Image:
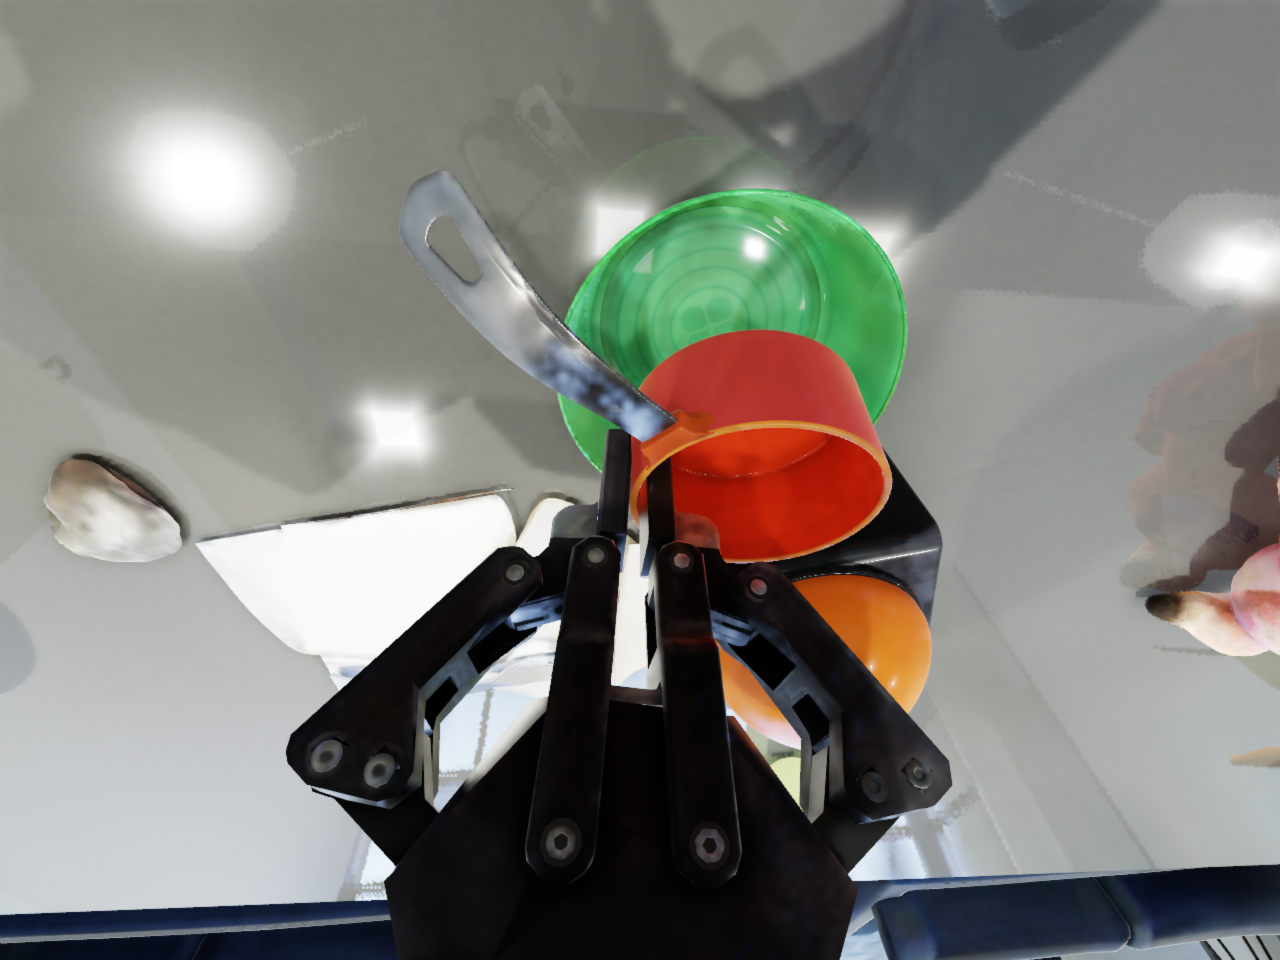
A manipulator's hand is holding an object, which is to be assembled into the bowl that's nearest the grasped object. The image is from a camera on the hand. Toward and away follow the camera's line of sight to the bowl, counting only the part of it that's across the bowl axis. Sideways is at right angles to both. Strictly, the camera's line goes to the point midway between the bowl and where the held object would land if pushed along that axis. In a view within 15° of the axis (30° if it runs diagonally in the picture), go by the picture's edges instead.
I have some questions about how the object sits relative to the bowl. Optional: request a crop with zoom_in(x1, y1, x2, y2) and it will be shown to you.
zoom_in(510, 0, 1110, 600)
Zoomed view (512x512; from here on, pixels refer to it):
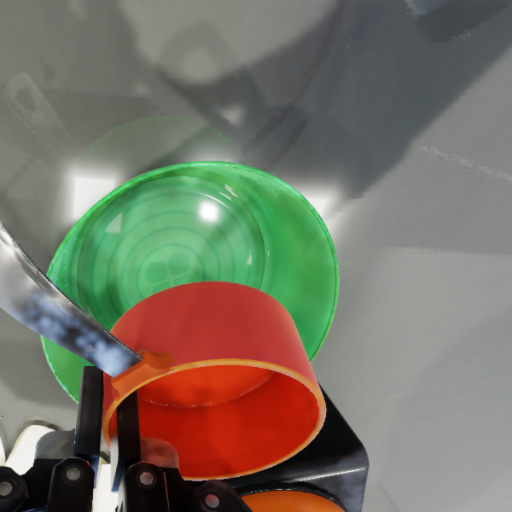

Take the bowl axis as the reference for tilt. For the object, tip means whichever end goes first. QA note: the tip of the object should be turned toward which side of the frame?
Left

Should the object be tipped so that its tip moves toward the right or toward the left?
Its tip should move toward the left.

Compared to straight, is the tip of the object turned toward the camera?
Yes

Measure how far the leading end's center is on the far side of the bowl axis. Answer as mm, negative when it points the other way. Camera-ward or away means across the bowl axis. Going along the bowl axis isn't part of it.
+1
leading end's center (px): [192, 348]
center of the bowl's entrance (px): [187, 325]
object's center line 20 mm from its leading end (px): [199, 391]
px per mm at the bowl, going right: 2.6
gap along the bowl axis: 15 mm
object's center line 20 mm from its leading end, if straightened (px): [204, 379]
